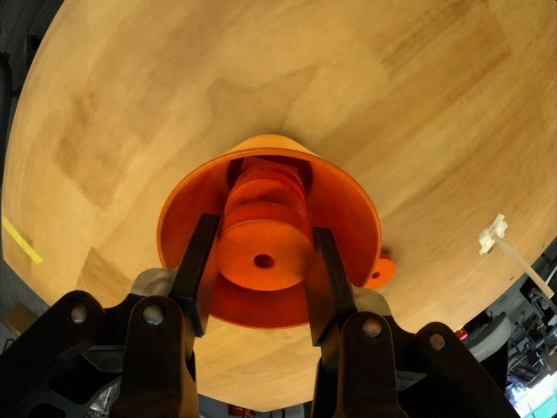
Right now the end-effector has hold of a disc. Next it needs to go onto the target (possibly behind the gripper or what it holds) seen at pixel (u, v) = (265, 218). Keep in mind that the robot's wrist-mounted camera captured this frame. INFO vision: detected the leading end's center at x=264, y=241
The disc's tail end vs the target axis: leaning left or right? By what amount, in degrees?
left, 1°
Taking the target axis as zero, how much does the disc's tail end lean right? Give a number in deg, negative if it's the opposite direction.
-1
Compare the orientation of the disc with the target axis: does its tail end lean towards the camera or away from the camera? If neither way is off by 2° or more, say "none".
away
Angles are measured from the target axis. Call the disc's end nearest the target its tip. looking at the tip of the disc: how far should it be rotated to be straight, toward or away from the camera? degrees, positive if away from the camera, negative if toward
+8°
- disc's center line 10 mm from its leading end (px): x=263, y=261
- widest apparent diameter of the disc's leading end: 97 px
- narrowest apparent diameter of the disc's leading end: 71 px
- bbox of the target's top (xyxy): [223, 178, 307, 251]
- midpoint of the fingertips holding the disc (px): x=264, y=238
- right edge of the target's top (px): x=307, y=220
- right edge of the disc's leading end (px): x=313, y=243
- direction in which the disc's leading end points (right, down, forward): [0.00, -0.59, 0.81]
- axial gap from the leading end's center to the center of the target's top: 17.4 mm
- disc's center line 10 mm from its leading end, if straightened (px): x=263, y=258
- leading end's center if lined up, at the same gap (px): x=264, y=241
